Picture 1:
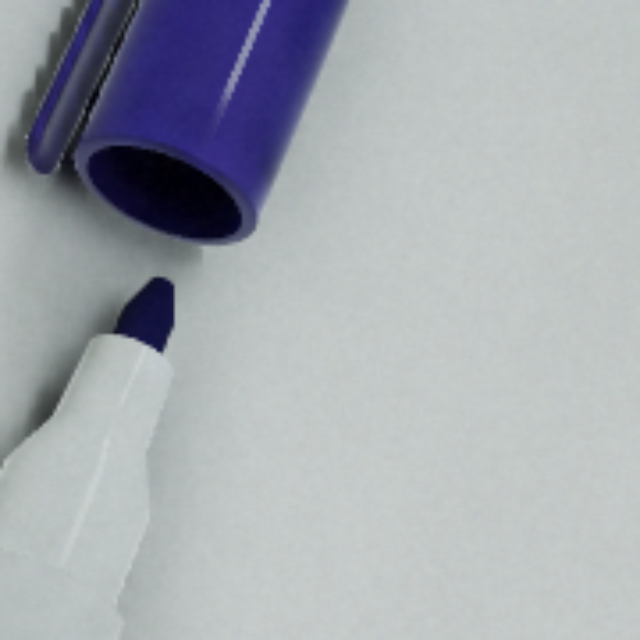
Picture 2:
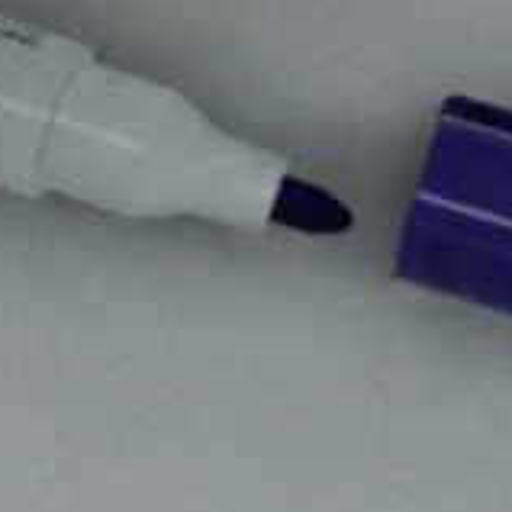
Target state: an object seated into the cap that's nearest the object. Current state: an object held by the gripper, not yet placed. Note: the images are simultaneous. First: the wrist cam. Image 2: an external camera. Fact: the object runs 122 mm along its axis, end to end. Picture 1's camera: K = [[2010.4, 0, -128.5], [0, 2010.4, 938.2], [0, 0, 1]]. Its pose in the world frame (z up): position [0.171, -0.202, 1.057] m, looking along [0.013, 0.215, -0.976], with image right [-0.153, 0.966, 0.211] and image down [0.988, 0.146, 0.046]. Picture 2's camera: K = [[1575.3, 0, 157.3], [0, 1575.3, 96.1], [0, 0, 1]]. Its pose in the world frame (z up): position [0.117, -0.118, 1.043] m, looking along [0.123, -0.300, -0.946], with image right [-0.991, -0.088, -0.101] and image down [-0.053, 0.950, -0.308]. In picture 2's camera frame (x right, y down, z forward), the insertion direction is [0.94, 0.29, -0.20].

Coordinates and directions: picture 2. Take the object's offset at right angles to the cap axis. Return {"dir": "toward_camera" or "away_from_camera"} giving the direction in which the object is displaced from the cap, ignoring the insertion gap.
{"dir": "away_from_camera"}
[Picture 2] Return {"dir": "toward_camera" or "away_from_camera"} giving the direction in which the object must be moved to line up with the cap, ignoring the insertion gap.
{"dir": "toward_camera"}
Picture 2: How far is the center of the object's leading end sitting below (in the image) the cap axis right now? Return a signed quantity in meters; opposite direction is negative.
0.0041
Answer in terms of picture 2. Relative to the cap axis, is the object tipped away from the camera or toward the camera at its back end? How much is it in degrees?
Toward, 4.7°
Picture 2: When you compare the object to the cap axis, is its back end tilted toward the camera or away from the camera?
Toward
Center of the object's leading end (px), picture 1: (164, 278)
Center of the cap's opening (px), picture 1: (164, 194)
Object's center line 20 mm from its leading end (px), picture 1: (74, 497)
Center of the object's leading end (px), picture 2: (353, 224)
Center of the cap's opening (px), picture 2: (415, 197)
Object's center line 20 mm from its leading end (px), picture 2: (149, 152)
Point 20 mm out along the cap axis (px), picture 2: (206, 131)
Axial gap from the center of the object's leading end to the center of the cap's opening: 0.0047 m
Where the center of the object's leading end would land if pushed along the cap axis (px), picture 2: (403, 240)
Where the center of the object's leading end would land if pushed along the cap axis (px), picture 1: (187, 225)
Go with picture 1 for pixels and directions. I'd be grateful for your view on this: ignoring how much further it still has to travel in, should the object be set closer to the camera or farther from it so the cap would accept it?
closer
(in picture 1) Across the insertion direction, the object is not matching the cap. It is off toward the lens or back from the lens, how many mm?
Back from the lens, 3.7 mm.
